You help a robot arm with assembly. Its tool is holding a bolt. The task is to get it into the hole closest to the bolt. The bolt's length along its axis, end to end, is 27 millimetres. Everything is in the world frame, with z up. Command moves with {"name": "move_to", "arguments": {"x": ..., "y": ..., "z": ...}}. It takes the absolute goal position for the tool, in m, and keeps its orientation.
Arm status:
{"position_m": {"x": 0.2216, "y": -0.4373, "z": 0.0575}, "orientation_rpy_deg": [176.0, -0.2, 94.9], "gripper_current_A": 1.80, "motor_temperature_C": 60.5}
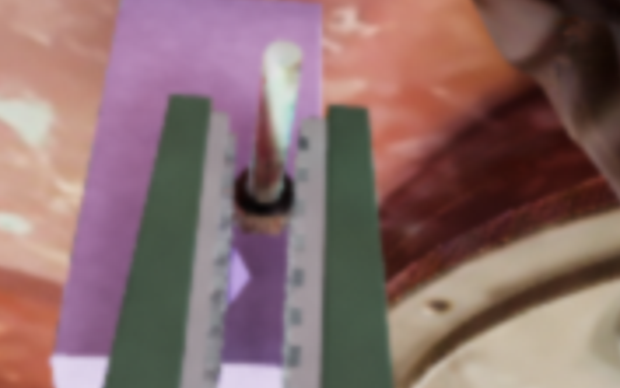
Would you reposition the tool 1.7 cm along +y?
{"name": "move_to", "arguments": {"x": 0.2216, "y": -0.4203, "z": 0.0575}}
